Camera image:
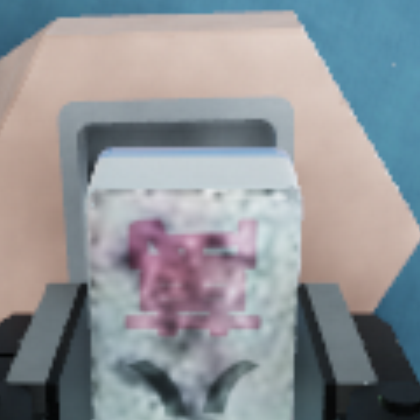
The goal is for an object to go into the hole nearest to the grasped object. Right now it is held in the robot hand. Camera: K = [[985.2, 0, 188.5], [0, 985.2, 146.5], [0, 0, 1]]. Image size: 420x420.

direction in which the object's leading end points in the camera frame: [0.01, -0.28, 0.96]
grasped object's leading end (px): [193, 266]
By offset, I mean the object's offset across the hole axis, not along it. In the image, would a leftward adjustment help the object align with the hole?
Yes
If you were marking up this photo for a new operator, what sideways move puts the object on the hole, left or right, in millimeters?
Left, 2.8 mm
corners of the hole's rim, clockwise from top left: [75, 123], [275, 118], [276, 350], [90, 354]
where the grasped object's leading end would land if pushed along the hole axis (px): [195, 219]
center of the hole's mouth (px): [179, 241]
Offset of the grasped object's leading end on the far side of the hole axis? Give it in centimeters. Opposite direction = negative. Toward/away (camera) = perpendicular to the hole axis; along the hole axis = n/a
-0.47
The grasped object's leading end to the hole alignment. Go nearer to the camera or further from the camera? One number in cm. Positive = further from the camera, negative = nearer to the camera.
0.47
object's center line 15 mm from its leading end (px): [193, 303]
